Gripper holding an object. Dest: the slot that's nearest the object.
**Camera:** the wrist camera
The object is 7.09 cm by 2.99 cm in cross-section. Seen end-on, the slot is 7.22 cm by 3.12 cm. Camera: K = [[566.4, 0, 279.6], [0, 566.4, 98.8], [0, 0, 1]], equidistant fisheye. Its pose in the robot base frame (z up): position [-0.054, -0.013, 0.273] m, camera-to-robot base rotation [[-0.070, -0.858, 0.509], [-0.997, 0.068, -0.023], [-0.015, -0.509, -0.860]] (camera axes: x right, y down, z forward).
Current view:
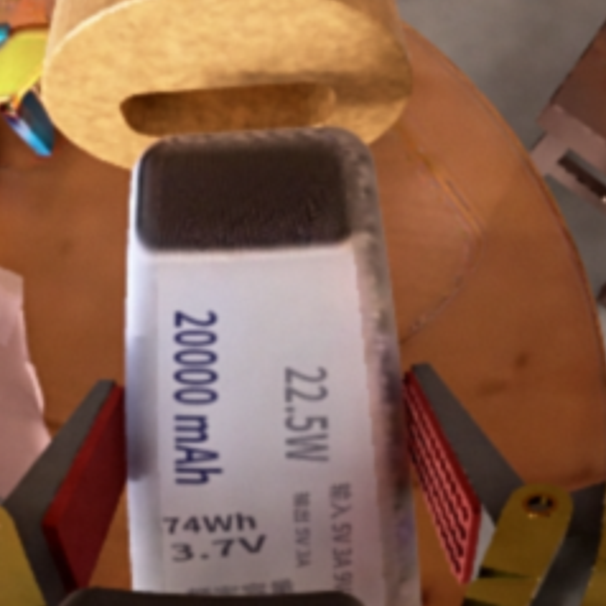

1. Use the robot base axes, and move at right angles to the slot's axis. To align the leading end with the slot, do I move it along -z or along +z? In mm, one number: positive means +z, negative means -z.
-10.1
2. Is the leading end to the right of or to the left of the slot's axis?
Right
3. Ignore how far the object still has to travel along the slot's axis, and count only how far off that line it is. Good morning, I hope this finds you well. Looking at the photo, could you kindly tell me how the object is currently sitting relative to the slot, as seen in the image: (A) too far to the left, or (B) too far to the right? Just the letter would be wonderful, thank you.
B
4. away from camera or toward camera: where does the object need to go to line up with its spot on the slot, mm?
away from camera, 10.5 mm
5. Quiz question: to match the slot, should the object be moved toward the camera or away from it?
Away from it
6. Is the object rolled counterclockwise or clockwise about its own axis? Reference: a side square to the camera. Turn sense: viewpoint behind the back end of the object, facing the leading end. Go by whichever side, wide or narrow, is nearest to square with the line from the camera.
Counterclockwise
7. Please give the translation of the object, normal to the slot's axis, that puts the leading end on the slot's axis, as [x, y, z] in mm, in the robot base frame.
[0.0, 8.1, -10.1]
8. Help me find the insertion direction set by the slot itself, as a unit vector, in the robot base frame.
[1.00, 0.00, 0.00]
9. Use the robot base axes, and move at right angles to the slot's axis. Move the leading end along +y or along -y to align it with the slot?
+y
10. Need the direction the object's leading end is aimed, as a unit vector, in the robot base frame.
[1.00, -0.01, -0.02]
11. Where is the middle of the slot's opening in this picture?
(227, 111)
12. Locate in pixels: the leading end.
(252, 143)
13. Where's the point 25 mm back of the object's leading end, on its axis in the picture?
(255, 220)
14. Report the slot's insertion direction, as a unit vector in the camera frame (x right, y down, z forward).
[-0.07, -0.86, 0.51]
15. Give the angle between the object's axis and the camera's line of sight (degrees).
63
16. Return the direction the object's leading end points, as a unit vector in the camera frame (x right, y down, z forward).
[-0.06, -0.85, 0.52]
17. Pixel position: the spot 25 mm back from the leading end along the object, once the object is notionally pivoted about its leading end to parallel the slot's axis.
(256, 220)
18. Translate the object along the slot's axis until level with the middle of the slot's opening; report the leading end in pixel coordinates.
(249, 94)
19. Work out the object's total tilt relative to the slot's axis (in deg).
1
